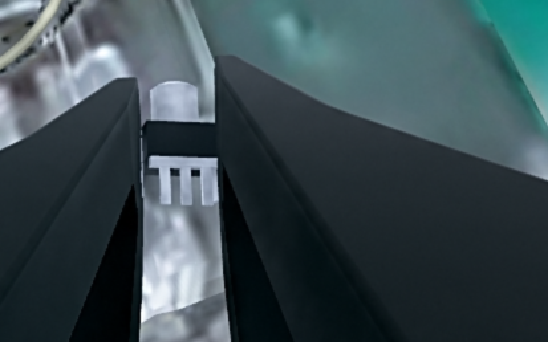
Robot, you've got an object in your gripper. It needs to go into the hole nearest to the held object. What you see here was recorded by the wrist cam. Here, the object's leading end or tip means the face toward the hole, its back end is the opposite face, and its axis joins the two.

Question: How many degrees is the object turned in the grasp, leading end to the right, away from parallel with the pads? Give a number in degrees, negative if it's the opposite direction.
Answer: -14

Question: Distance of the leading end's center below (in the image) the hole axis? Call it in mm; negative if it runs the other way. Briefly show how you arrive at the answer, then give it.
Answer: Leading end at [168, 159], hole at [190, 198]
Gap along the axis ≈ 1.6 mm
Pushed straight in, it lands at [167, 161]
Its miss has a component of 36.8 px toward the top of the picture
Scale that way ≈ 7.4 px/mm
Offset = 36.8 / 7.4 = 5.0 mm
Answer: -5.0

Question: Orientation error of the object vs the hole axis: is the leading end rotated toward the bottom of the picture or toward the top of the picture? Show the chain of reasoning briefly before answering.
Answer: Leading end at [168, 159]
10 mm back along its center line: [185, 138]
If it were straight, that would be at [179, 144]
The difference has a component of 6.3 px toward the top of the picture
At about 8.02 px/mm, that's 6.3 / 8.02 = 0.8 mm
Its back end leans asin(0.8 / 10) = 5° that way, so its leading end points toward the bottom of the picture
Answer: Down

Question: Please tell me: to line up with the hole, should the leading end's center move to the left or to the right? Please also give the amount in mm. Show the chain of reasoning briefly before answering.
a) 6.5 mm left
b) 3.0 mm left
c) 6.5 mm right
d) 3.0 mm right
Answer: Leading end at [168, 159], hole at [190, 198]
Gap along the axis ≈ 1.6 mm
Pushed straight in, it lands at [167, 161]
Its miss has a component of 22.1 px to the left
Scale that way ≈ 7.31 px/mm
Offset = 22.1 / 7.31 = 3.0 mm
Answer: d

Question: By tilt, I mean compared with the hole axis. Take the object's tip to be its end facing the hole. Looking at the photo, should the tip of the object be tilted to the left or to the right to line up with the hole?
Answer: To the right.

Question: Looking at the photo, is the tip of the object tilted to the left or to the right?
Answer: To the left.
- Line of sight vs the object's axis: 19°
